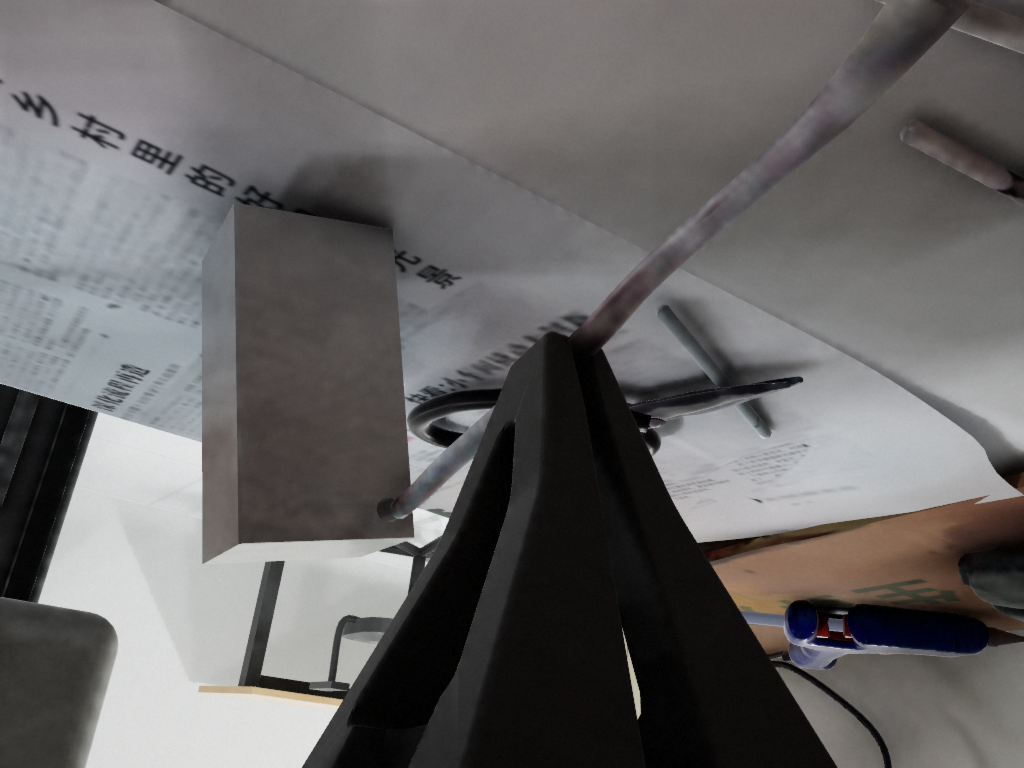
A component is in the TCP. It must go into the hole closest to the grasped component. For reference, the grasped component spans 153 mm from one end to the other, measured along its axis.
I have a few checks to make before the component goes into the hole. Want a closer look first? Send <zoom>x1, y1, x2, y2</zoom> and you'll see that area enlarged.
<zoom>340, 450, 450, 560</zoom>
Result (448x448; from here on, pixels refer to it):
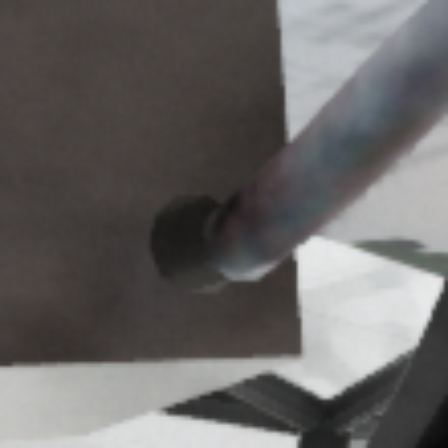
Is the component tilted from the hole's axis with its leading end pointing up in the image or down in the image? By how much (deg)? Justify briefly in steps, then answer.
Leading end at (240,242)
20 mm back along its center line: (368,120)
If it were straight, that would be at (395,175)
The difference has a component of 61.0 px up in the image
At about 19.06 px/mm, that's 61.0 / 19.06 = 3.2 mm
Its back end leans asin(3.2 / 20) = 9° that way, so its leading end points down in the image
So: Down, 9°
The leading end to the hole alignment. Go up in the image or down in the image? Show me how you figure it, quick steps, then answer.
Leading end at (240,242), hole at (197,244)
Gap along the axis ≈ 6.0 mm
Pushed straight in, it lands at (198,260)
Its miss has a component of 15.5 px down in the image
Scale that way ≈ 17.13 px/mm
Offset = 15.5 / 17.13 = 0.9 mm
So: Up
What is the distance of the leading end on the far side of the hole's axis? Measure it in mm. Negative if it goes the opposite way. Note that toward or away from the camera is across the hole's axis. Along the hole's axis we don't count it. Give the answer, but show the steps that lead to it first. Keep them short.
Leading end at (240,242), hole at (197,244)
Gap along the axis ≈ 6.0 mm
Pushed straight in, it lands at (198,260)
Its miss has a component of 5.2 px towards the camera
Scale that way ≈ 15.72 px/mm
Offset = 5.2 / 15.72 = 0.3 mm
So: -0.3
